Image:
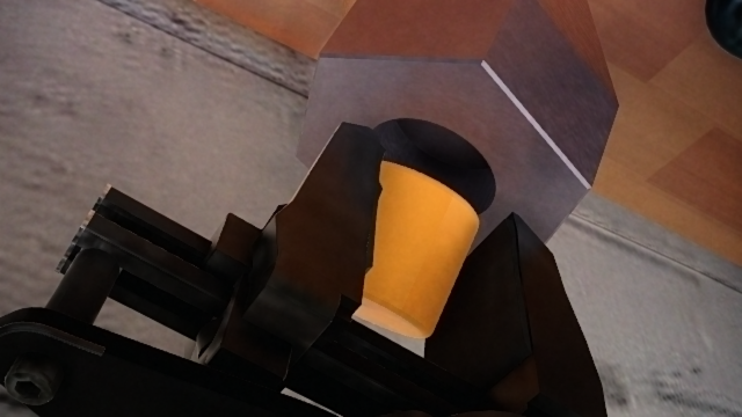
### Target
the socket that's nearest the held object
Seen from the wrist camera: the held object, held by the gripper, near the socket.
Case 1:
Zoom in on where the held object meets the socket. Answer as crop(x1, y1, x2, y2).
crop(270, 0, 570, 300)
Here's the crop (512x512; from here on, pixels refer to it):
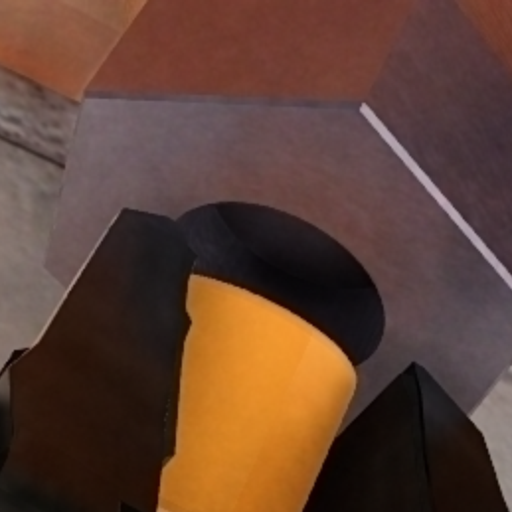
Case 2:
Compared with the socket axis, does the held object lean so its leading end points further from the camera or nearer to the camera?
Nearer
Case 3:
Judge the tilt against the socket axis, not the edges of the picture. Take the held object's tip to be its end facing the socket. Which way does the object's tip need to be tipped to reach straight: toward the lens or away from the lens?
Away from the lens, by 19.0°.
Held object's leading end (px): [249, 330]
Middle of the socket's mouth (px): [270, 292]
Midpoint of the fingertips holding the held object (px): [232, 376]
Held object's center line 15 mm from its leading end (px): [195, 446]
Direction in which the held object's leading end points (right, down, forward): [0.42, -0.87, 0.27]
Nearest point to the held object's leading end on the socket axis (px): [251, 329]
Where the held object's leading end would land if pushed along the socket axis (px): [268, 294]
